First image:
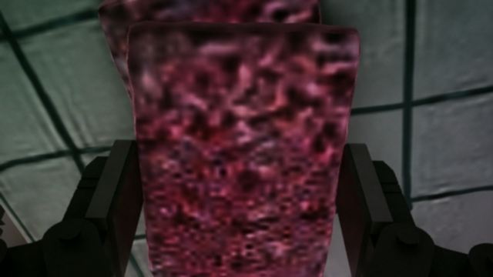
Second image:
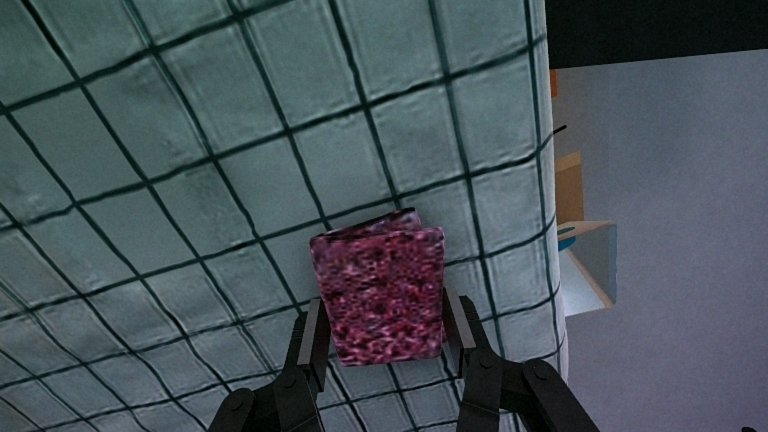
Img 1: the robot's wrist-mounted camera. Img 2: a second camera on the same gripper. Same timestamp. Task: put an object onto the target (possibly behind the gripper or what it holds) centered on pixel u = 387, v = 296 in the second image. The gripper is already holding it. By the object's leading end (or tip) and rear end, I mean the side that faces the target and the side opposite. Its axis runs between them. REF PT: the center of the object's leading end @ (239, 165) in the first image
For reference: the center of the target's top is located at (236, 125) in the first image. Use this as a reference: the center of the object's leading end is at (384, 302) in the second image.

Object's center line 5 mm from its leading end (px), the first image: (239, 175)
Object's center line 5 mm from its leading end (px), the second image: (385, 310)
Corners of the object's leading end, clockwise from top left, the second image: (307, 236), (443, 222), (440, 351), (341, 361)
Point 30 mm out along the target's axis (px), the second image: (389, 337)
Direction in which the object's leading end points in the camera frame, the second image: [-0.05, -0.52, 0.85]
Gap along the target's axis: 12 mm
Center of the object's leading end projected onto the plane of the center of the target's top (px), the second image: (384, 288)
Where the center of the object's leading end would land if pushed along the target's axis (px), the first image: (239, 139)

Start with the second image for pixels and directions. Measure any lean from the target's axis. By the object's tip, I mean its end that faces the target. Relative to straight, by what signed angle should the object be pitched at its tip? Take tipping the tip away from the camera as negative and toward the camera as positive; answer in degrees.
-8°

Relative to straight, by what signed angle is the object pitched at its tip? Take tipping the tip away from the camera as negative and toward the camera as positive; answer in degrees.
+8°

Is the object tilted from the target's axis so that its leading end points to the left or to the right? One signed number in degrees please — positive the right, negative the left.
-1

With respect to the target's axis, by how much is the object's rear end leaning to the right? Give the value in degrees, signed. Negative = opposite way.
1

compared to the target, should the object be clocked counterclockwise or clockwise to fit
counterclockwise

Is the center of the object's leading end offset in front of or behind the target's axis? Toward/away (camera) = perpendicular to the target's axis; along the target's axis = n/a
In front

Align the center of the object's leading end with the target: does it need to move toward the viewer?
No
